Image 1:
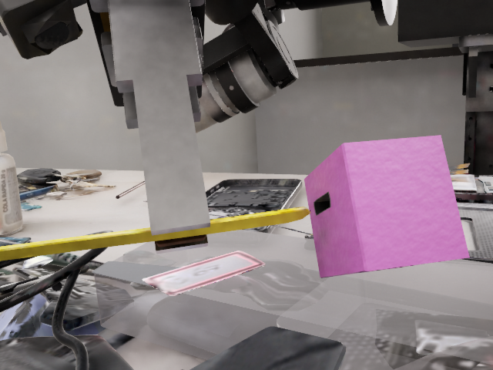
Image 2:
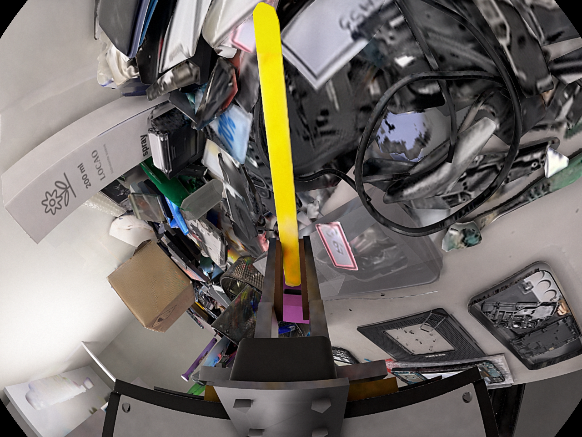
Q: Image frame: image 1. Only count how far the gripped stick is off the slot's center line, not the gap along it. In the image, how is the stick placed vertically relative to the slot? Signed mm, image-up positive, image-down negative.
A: -2 mm

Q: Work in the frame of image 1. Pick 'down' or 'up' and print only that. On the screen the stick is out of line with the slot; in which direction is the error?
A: down
